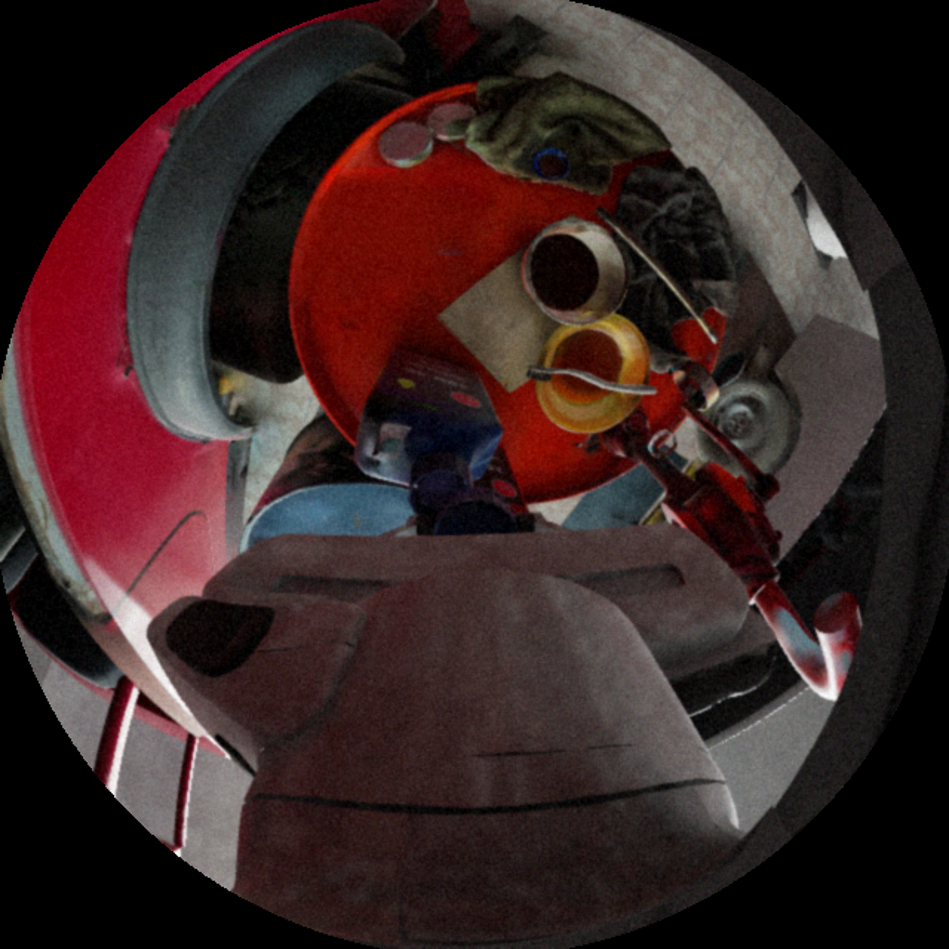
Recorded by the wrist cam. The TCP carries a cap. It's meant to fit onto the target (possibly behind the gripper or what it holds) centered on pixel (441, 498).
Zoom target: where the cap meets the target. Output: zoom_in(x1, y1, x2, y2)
zoom_in(350, 410, 550, 610)
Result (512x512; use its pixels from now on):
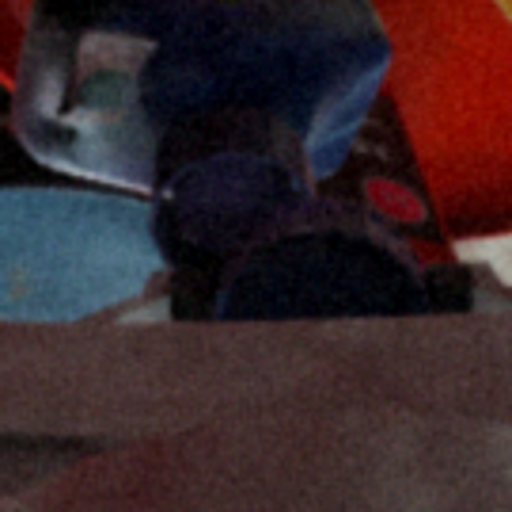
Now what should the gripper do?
Swing the cap's tail end 4° right and 25° away from the camera, pivoting on its leading end. Move the cap 0.0184 m left and 0.0076 m toward the camera. Then push it straight on.
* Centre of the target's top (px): [234, 225]
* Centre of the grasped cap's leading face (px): [321, 300]
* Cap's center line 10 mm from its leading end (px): [322, 314]
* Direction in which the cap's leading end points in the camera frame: [-0.01, -0.16, 0.99]
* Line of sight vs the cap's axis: 18°
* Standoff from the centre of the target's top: 0.0218 m
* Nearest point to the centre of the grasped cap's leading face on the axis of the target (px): [238, 285]
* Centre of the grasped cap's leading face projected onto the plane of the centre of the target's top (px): [311, 240]
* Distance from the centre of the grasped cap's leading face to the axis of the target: 0.0199 m
